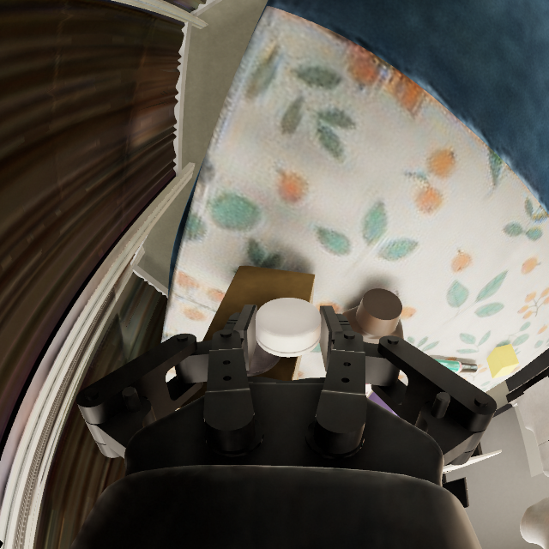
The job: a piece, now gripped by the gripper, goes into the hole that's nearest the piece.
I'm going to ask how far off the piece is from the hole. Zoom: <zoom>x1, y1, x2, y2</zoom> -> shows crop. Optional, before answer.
<zoom>170, 210, 390, 430</zoom>
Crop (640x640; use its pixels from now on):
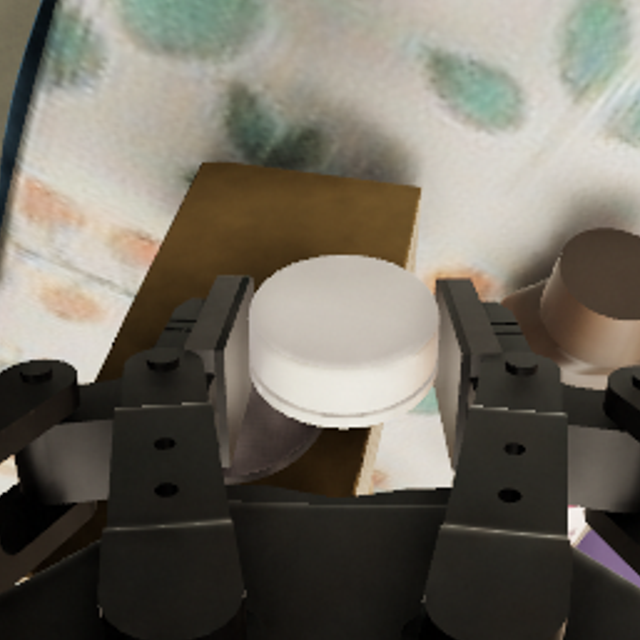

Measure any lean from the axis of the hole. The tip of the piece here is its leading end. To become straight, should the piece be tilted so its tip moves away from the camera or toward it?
It should be tilted so its tip moves away from the camera.

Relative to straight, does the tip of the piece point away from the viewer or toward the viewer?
toward

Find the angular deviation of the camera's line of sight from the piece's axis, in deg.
49

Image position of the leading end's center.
x=343, y=361

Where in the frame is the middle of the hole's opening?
x=229, y=392

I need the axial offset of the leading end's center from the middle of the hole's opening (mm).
9

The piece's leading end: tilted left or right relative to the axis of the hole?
left

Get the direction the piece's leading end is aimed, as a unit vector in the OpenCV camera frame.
[0.02, 0.88, 0.48]

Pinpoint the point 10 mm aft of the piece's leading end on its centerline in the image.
x=343, y=322

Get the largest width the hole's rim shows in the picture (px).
189

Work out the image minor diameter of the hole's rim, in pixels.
157

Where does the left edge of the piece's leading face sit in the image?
x=248, y=368

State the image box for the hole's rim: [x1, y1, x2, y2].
[136, 318, 324, 476]

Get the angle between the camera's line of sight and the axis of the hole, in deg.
34

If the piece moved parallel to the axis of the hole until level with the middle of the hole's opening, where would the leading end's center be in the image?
x=343, y=387

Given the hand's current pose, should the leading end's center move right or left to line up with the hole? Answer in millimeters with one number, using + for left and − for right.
24

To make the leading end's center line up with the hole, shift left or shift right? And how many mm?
24 mm left
